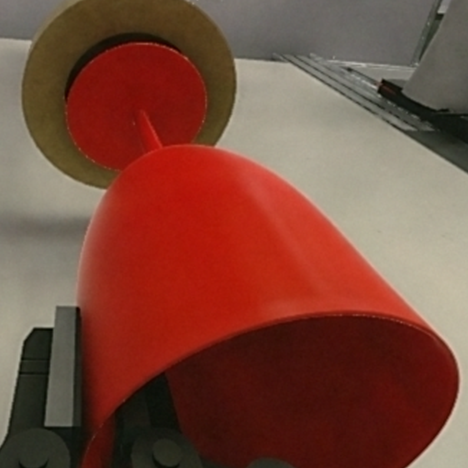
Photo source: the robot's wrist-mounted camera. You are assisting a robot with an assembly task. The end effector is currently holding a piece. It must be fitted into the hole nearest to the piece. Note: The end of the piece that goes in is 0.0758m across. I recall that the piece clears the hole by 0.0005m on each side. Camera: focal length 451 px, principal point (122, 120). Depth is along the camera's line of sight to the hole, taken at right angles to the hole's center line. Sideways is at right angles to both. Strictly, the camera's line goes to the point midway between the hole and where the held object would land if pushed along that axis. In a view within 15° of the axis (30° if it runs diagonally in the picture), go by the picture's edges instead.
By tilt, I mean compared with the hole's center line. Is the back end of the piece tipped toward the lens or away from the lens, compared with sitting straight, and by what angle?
Away from the lens, 3°

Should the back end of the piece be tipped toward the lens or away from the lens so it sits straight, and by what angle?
Toward the lens, 3°

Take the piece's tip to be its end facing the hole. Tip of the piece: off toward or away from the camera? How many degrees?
Toward, 3°
